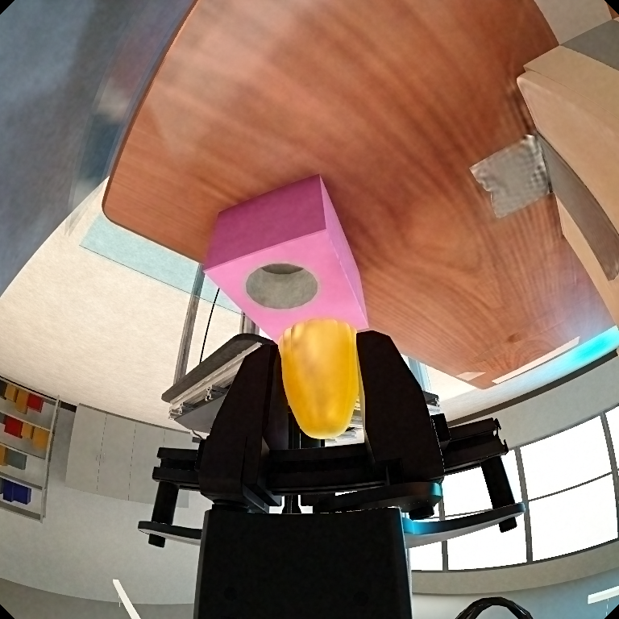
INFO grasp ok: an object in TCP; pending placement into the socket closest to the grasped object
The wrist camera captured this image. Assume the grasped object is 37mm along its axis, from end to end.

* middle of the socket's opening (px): (281, 288)
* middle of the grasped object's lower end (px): (318, 341)
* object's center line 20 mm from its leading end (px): (321, 389)
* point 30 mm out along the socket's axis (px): (280, 349)
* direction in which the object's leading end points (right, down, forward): [-0.04, -0.77, 0.63]
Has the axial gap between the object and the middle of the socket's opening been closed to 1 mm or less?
no
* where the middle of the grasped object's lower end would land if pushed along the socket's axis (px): (314, 283)
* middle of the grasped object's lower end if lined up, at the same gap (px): (280, 346)
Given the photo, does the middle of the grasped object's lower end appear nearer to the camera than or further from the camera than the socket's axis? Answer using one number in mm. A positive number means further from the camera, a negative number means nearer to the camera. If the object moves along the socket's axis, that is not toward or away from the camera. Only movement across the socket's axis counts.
-3.3
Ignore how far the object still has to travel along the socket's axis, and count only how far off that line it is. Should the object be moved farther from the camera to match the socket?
Yes
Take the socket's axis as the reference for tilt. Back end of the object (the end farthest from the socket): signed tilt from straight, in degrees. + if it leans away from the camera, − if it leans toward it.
-5°
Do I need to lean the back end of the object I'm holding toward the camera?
No.
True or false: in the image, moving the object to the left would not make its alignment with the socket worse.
True
